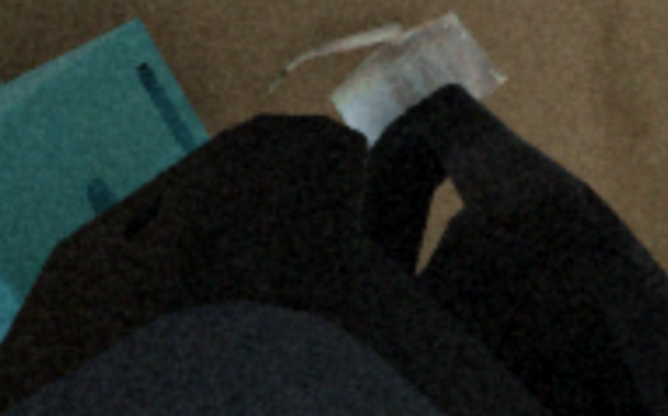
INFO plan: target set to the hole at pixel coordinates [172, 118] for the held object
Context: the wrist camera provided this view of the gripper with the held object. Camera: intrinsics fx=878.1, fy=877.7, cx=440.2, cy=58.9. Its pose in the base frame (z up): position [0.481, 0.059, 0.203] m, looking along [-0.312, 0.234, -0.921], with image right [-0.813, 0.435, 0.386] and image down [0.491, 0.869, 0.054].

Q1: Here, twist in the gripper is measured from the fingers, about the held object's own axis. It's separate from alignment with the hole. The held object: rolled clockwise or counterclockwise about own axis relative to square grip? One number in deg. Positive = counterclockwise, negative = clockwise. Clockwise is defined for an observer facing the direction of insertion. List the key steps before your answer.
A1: Across its leading end, its midline runs from (329, 96) to (371, 159)
Square in the fingers, that would run from (329, 97) to (370, 157)
So it's rolled about 7° clockwise
Answer: -7

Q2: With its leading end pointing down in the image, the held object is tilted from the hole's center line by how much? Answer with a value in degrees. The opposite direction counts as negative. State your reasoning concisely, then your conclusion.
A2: Leading end at (350, 128)
20 mm back along its center line: (450, 67)
If it were straight, that would be at (455, 76)
The difference has a component of 10.9 px up in the image
At about 5.87 px/mm, that's 10.9 / 5.87 = 1.9 mm
Its tail end leans asin(1.9 / 20) = 5° that way, so its leading end points down in the image
Answer: 5

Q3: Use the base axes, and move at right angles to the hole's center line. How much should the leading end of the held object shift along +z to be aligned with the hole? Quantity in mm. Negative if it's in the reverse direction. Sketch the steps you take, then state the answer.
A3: Move down in the image ≈ -15.3 mm, along [0.08, 0.98, 0.19]
Move farther from the camera ≈ 9.3 mm, along [-0.36, 0.21, -0.91]
z: -15.3 × 0.19 + 9.3 × -0.91 = -11.4 mm
Answer: -11.4

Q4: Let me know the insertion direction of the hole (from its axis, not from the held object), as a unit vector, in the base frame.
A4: [0.93, 0.00, -0.37]

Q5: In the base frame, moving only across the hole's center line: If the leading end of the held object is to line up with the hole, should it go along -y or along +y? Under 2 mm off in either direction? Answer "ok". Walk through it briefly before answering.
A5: Move down in the image ≈ -15.3 mm, along [0.08, 0.98, 0.19]
Move farther from the camera ≈ 9.3 mm, along [-0.36, 0.21, -0.91]
y: -15.3 × 0.98 + 9.3 × 0.21 = -13.0 mm
Answer: -y

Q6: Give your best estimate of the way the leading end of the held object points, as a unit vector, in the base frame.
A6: [0.95, 0.08, -0.31]

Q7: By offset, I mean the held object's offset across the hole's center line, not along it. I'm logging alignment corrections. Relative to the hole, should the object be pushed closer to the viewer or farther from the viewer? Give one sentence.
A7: It should be pushed farther from the viewer.

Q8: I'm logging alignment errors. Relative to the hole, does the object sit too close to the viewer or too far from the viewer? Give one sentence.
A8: It sits too close to the viewer.

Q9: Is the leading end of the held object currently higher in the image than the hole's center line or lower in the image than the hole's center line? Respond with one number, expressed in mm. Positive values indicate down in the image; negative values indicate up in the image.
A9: 15.3

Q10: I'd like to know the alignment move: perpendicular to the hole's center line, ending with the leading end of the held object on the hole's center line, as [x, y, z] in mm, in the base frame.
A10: [-4.5, -13.0, -11.4]

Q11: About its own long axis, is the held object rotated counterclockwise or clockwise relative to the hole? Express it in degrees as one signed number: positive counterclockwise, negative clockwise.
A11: 3

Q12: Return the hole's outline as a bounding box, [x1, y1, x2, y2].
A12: [134, 59, 207, 177]

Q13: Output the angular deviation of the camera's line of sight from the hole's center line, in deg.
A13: 70 degrees

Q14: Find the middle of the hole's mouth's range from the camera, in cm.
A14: 16.8 cm

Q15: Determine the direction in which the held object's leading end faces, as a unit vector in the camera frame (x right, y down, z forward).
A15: [-0.85, 0.52, 0.01]

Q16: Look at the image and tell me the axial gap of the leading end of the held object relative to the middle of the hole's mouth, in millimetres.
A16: 30.2 mm

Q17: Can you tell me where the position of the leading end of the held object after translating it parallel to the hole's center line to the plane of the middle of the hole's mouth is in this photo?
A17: (193, 203)

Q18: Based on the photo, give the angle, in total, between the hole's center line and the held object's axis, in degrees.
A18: 6 degrees
